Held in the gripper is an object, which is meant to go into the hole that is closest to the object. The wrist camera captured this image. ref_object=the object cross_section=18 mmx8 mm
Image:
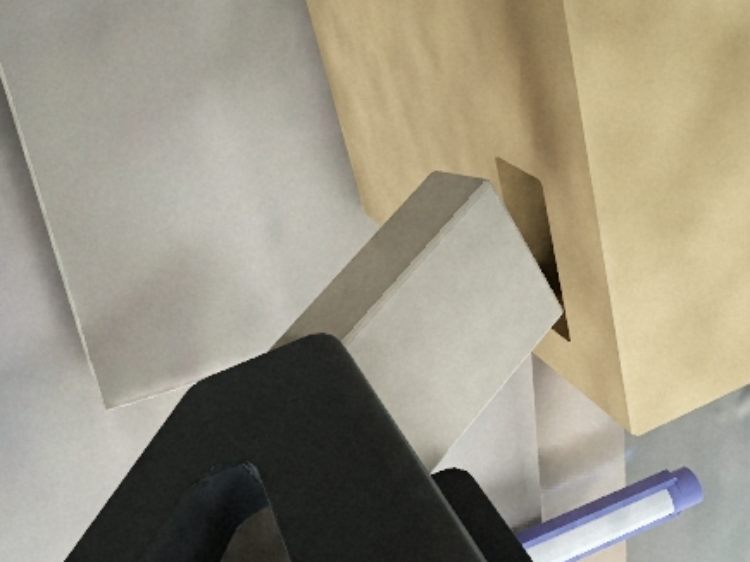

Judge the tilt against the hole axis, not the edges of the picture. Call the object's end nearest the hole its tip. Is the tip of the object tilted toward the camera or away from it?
away
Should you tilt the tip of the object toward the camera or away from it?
toward
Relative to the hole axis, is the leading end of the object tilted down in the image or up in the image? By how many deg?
24 deg up
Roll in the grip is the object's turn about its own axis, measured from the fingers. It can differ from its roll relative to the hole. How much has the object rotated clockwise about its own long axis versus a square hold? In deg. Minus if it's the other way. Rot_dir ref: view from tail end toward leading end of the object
-1
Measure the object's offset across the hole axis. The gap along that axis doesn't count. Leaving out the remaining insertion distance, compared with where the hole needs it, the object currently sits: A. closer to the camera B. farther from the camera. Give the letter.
A
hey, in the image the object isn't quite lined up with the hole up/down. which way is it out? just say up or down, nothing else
up
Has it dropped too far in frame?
No
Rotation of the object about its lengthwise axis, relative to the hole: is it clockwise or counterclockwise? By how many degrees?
0 deg
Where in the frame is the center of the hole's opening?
(532, 249)
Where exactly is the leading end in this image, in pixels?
(500, 241)
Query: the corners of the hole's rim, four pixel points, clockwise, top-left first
(494, 154), (541, 180), (571, 344), (525, 308)
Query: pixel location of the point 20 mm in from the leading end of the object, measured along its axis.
(370, 391)
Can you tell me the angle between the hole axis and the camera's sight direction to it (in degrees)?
68
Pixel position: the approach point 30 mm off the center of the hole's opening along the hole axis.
(284, 357)
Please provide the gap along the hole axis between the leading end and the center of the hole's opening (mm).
7.7
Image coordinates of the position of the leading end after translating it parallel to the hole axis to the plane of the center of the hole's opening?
(569, 211)
